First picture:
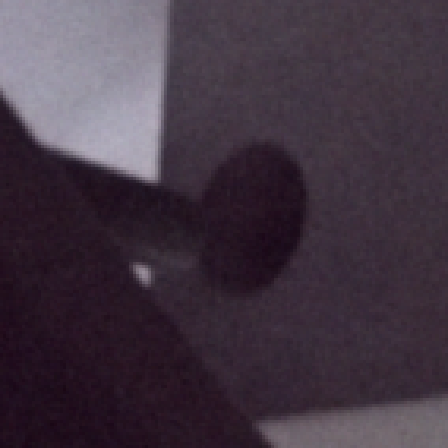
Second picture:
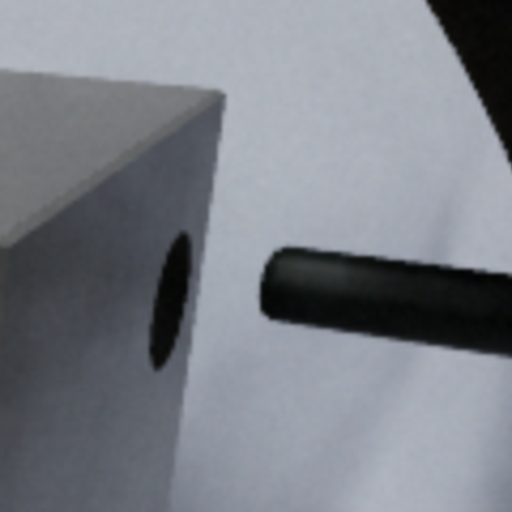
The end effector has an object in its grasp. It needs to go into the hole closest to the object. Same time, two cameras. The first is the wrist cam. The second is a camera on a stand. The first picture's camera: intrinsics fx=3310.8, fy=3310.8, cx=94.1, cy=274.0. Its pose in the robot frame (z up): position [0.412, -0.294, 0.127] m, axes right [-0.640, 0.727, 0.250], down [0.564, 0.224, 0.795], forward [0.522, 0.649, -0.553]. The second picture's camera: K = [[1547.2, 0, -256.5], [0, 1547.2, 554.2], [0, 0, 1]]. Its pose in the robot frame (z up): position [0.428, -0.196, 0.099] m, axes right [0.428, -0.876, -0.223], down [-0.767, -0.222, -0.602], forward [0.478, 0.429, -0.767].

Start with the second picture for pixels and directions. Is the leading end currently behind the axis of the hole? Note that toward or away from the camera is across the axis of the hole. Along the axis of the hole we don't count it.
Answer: No

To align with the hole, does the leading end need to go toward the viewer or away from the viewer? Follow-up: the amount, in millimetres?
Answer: Away, 1.5 mm

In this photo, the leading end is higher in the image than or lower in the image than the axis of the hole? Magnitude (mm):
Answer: Higher, 2.0 mm

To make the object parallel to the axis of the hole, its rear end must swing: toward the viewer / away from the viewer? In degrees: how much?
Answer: Away, 1 degree
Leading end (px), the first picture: [184, 236]
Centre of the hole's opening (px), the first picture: [249, 220]
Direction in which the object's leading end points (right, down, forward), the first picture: [0.72, 0.22, 0.66]
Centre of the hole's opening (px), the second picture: [170, 301]
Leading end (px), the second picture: [264, 281]
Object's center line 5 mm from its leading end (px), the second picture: [354, 294]
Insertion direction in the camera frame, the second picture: [-0.88, -0.22, 0.43]
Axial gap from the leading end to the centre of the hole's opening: 5.4 mm
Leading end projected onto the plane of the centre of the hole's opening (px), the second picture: [172, 268]
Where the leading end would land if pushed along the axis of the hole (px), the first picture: [257, 260]

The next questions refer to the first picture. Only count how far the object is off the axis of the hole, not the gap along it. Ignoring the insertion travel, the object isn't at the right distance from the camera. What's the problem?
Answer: It's too close to the camera.

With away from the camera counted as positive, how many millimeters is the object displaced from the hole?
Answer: -1.6 mm

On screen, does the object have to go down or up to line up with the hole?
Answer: Up
